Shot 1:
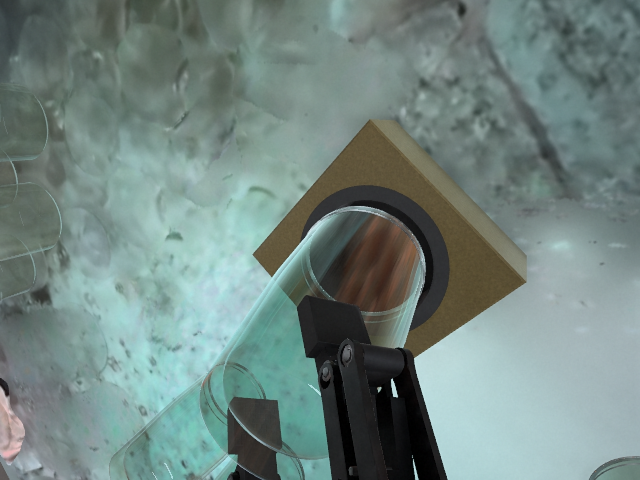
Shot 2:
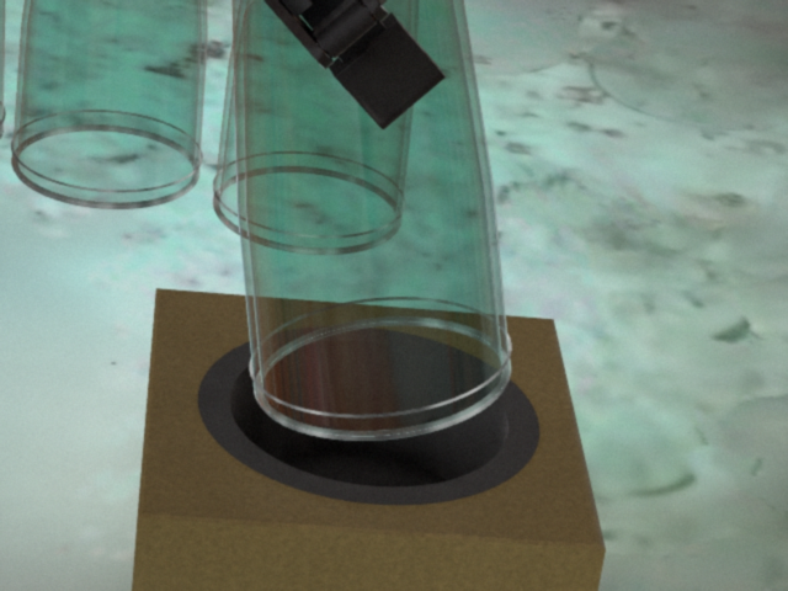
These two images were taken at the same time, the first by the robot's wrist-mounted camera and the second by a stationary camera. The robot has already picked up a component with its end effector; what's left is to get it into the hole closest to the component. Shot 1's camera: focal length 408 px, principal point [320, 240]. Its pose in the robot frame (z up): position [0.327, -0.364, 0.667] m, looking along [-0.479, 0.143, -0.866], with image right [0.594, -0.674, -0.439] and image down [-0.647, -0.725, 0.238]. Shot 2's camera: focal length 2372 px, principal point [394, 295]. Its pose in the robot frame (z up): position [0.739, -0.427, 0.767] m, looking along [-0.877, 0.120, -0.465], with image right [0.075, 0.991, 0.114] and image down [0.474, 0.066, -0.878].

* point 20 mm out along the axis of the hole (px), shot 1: [355, 274]
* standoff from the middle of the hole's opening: 1.12 cm
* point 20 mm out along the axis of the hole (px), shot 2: [378, 341]
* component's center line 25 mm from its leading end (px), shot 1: [349, 287]

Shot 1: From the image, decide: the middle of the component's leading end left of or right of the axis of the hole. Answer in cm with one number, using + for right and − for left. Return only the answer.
0.10

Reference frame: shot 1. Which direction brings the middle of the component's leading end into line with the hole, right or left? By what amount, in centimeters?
left, 0.10 cm
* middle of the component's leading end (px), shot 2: [382, 379]

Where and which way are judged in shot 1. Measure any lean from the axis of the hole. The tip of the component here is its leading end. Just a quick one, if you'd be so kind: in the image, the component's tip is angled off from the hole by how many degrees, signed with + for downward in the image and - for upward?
-10°

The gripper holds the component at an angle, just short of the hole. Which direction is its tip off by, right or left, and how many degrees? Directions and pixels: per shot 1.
Left, 6 degrees
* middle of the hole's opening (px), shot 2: [369, 410]

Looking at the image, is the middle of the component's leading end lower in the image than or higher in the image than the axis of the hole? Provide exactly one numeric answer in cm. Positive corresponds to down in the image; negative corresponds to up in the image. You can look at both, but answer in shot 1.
-0.39

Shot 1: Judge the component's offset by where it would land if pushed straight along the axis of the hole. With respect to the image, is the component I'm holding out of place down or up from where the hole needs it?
up
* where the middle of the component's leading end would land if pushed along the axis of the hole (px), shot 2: [377, 417]
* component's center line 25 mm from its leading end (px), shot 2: [374, 288]
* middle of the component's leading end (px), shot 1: [363, 263]
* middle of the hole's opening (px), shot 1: [368, 263]
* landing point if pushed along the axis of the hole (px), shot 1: [370, 257]
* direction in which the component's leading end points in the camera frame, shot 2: [0.08, 0.90, 0.42]

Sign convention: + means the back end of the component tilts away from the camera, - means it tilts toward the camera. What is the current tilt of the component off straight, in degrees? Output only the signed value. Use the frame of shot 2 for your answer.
+2
